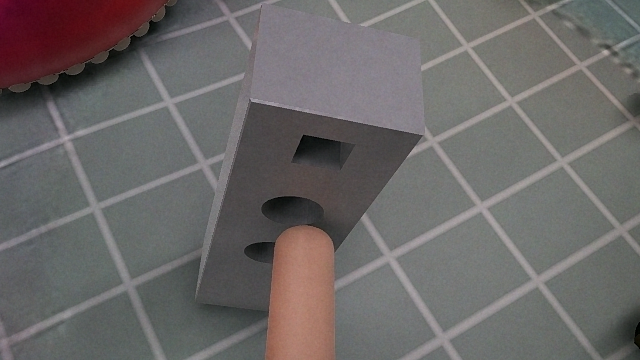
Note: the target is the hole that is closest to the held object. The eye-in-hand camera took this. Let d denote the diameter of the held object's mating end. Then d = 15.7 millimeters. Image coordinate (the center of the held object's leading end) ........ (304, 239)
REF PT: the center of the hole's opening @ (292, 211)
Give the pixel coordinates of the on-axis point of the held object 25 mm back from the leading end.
(301, 318)
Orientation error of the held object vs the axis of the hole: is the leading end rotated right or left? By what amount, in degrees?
Left, 1°
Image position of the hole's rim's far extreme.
(292, 225)
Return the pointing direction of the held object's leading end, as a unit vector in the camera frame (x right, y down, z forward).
[0.01, -0.67, 0.74]
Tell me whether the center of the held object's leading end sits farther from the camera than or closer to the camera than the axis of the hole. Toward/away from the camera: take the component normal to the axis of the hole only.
Farther
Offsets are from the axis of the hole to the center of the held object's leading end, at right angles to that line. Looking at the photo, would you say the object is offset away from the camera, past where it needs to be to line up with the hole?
Yes
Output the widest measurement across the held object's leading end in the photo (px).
53 px
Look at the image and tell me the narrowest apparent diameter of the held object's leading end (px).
35 px
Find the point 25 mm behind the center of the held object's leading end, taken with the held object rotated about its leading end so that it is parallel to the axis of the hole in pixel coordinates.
(299, 331)
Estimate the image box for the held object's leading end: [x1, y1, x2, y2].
[278, 221, 330, 256]
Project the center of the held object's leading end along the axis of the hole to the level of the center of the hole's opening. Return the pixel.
(305, 225)
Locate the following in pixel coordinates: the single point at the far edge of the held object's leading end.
(303, 256)
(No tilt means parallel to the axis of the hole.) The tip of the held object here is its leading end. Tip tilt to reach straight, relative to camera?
17° toward the camera.
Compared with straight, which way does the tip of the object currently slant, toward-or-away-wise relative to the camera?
Away from the camera
